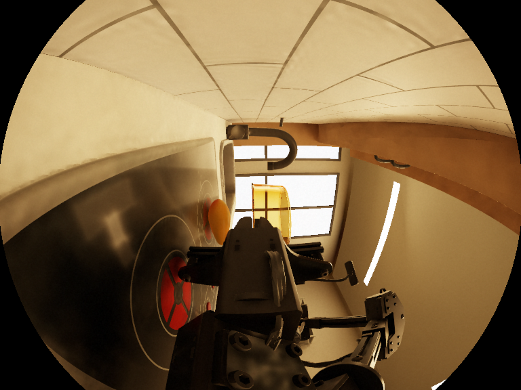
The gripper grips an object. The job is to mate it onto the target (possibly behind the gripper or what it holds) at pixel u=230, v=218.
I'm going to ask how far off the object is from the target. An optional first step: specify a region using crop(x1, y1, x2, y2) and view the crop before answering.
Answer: crop(200, 170, 310, 280)
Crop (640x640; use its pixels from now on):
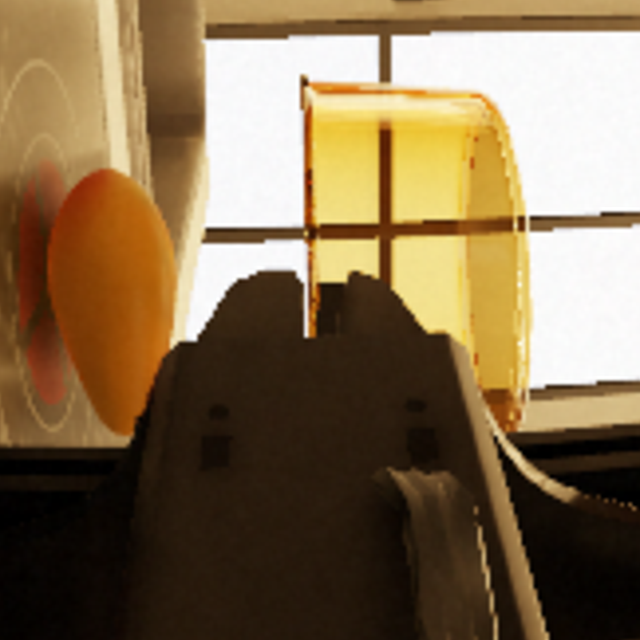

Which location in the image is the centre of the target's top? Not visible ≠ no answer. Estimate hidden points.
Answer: (174, 280)

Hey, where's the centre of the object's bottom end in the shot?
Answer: (306, 284)

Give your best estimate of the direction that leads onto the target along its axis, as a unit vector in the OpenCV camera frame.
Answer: [-1.00, 0.03, -0.05]

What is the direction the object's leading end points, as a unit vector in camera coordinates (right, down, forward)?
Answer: [-1.00, 0.03, -0.05]

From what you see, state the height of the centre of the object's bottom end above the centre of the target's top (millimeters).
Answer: 26 mm

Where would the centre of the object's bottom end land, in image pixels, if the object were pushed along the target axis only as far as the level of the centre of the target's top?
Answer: (175, 288)

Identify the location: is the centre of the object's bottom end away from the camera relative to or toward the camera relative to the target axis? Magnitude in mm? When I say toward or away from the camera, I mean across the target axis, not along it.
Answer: Can't tell exactly from this view: probably between 10 mm toward and 17 mm away. A closer look or another angle would help.
